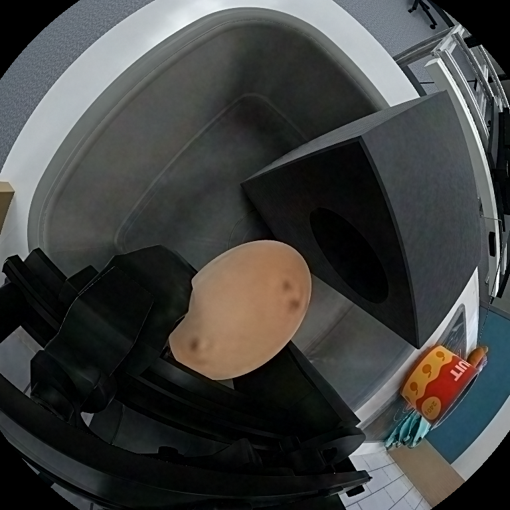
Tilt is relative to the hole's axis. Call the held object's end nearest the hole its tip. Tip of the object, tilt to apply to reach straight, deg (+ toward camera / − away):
-4.4°
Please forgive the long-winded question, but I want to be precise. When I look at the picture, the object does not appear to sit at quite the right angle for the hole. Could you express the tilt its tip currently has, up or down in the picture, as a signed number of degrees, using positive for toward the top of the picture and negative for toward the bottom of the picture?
+8.4°
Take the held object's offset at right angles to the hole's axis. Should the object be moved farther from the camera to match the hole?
No
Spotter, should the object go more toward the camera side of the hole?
Yes
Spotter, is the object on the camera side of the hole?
No
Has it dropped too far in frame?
No
